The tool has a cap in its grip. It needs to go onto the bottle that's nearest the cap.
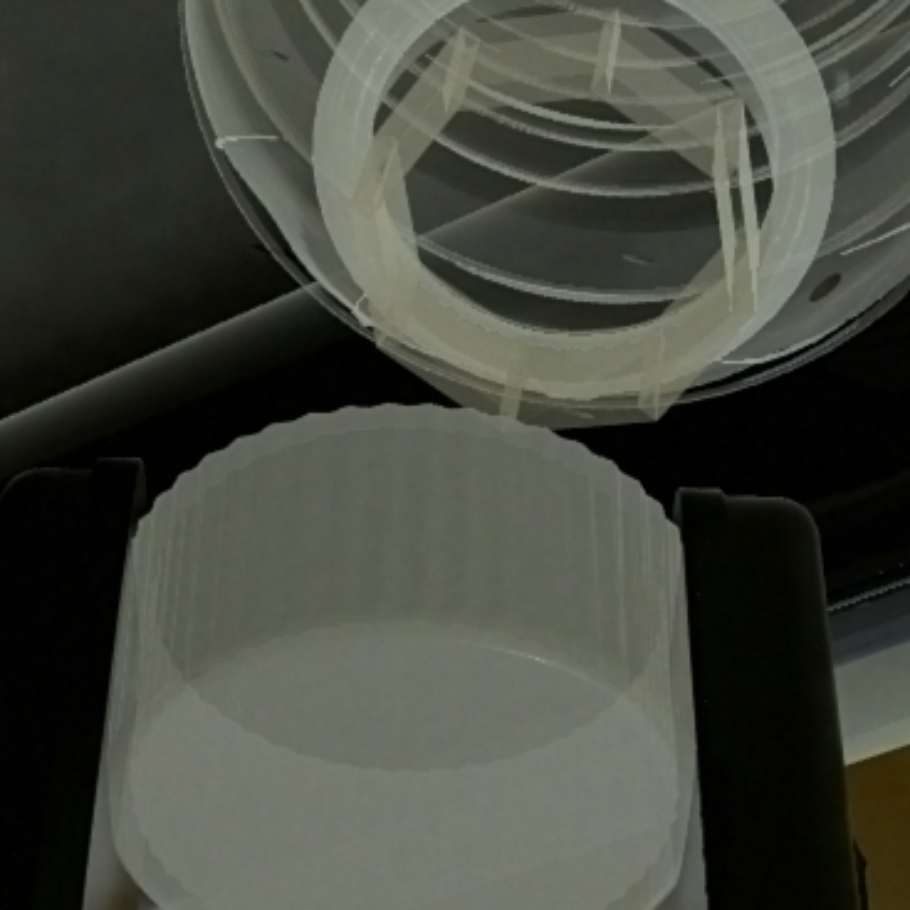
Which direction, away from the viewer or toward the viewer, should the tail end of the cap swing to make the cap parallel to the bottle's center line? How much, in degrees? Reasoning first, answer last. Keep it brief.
If it were straight, the cap would be seen about 35° from end-on
It's seen about 48° from end-on
Its tail end leans 48 - 35 = 13° away from the viewer, so its leading end points toward the viewer
So: 13° toward
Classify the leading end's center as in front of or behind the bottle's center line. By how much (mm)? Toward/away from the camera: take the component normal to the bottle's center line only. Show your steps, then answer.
Leading end at [408, 610], bottle at [550, 259]
Gap along the axis ≈ 26.9 mm
Pushed straight on, it lands at [468, 353]
Its miss has a component of 109.0 px away from the viewer
Scale that way ≈ 15.23 px/mm
Offset = 109.0 / 15.23 = 7.2 mm
So: 7.2 mm behind
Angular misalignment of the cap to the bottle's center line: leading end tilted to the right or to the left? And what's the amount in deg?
9° left
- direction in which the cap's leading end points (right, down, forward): [0.02, -0.70, 0.71]
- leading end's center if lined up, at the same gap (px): [502, 507]
